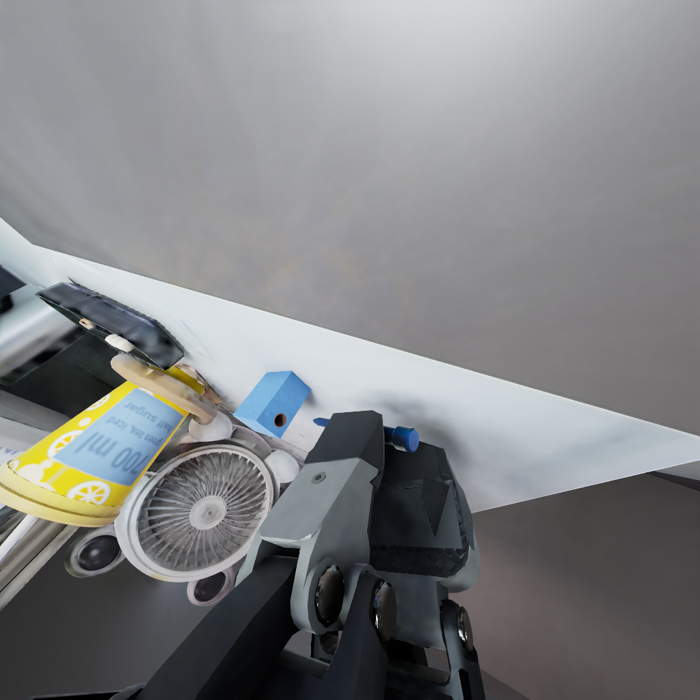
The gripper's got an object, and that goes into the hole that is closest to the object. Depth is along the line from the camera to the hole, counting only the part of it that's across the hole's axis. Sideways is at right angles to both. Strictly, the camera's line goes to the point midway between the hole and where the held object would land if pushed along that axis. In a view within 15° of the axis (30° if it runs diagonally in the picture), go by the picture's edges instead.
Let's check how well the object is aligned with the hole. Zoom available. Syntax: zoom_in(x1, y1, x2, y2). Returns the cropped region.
zoom_in(250, 360, 350, 460)
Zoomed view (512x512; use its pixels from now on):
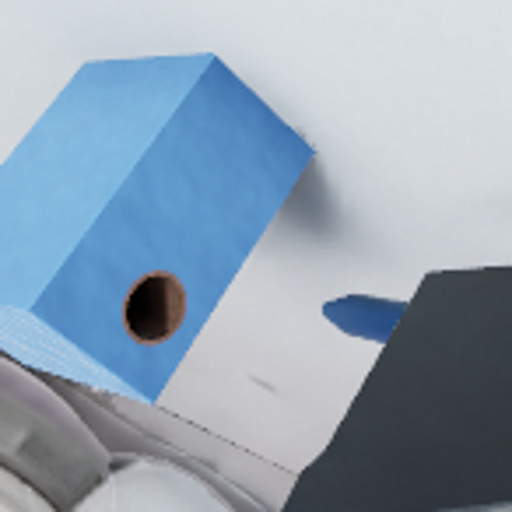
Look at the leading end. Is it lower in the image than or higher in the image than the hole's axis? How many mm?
Higher, 3.1 mm
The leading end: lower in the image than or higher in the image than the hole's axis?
Higher
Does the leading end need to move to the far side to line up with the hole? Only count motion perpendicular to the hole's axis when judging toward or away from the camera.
No
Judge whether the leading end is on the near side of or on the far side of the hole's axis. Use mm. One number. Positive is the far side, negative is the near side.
1.5
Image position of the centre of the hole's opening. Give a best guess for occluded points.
[154, 307]
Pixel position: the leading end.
[327, 309]
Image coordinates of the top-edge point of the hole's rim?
[163, 275]
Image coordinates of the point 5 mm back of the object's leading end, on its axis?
[359, 315]
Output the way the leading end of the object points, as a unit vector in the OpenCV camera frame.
[-0.72, 0.08, 0.69]
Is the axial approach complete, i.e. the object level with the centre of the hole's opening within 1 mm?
No
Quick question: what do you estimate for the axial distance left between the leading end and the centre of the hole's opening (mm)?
28.9 mm
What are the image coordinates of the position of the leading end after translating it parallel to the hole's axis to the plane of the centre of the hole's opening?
[173, 282]
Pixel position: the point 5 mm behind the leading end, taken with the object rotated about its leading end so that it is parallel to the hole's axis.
[359, 315]
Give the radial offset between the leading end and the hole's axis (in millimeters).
3.5 mm
